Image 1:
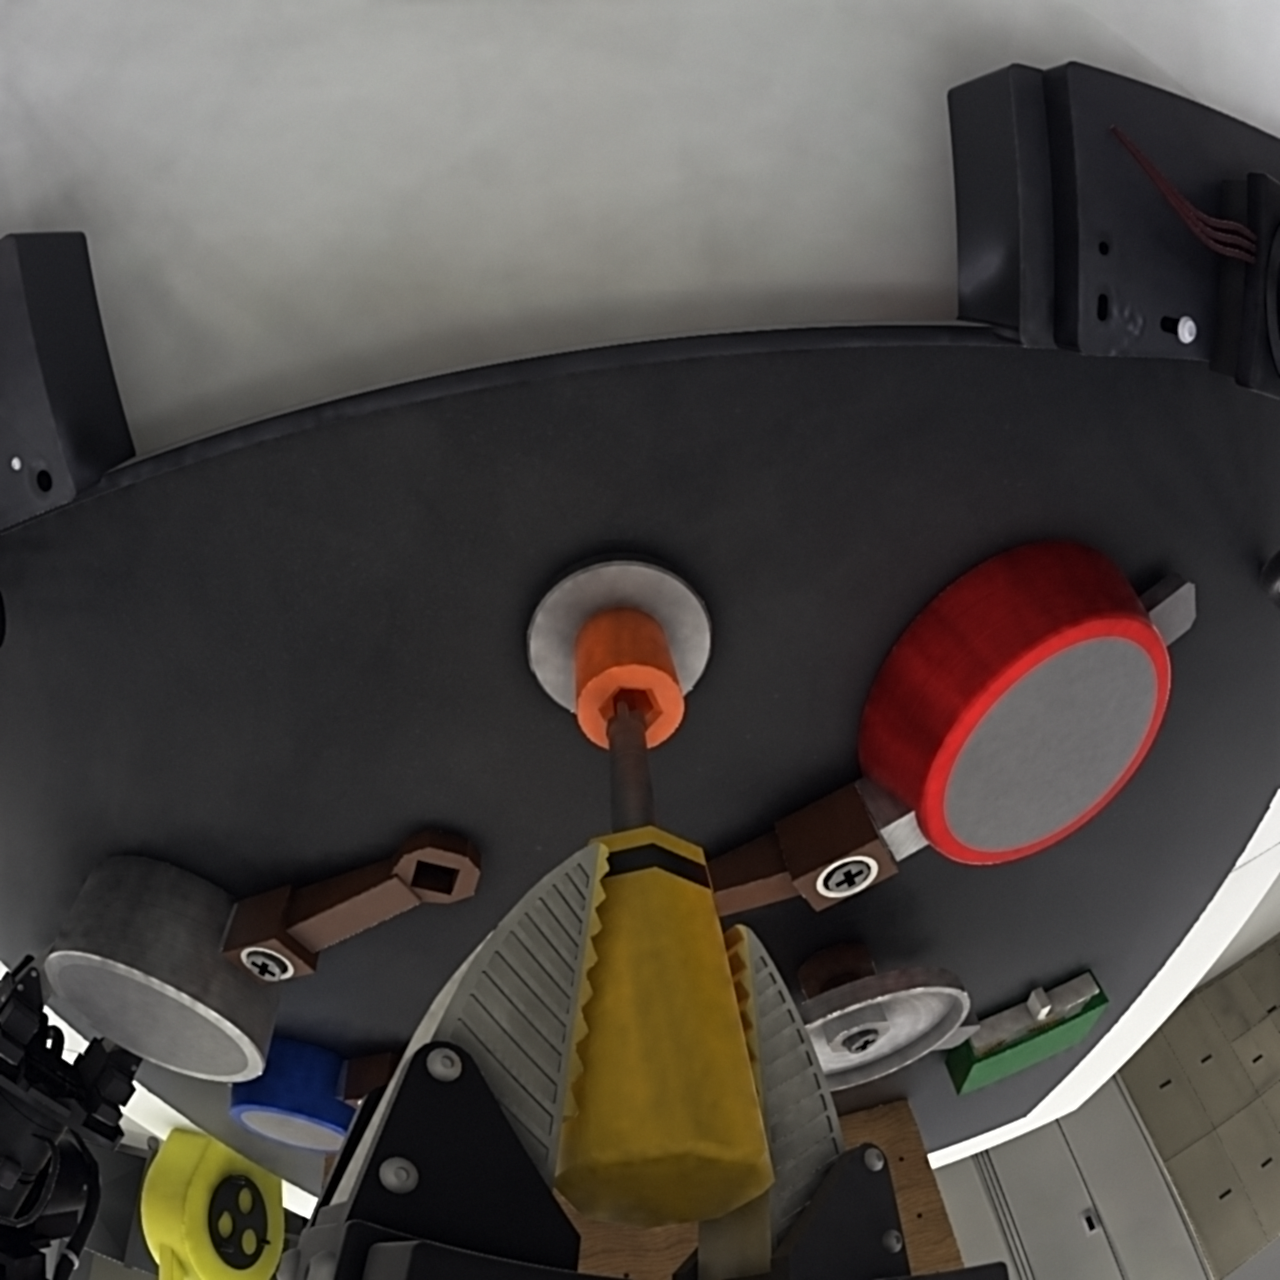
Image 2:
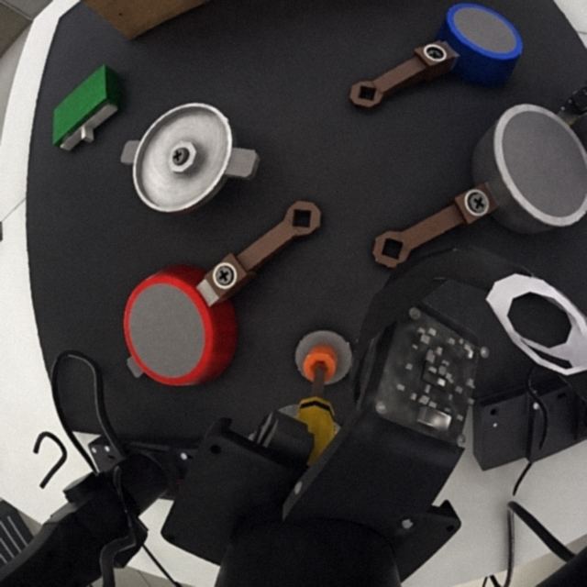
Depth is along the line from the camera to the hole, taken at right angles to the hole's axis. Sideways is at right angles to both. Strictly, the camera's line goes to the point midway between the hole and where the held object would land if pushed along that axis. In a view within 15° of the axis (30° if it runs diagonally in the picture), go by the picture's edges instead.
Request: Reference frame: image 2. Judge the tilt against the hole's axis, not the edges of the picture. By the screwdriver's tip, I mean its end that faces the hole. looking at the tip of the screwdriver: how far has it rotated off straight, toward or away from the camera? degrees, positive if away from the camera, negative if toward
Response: -8°
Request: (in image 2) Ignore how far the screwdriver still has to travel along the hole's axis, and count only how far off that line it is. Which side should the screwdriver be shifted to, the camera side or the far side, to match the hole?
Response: The far side, 0.7 mm.
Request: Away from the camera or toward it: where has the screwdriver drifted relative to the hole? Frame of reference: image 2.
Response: Toward it
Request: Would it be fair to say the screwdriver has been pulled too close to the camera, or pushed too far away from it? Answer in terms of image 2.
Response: pulled
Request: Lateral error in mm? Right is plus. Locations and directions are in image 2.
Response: 1.3 mm
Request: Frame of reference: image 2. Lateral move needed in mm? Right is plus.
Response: -1.3 mm
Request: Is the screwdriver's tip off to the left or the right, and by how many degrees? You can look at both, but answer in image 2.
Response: The left, 7°
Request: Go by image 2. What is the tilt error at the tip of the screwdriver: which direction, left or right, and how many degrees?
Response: Left, 7°
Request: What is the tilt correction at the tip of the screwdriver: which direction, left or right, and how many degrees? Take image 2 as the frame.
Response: Right, 7°
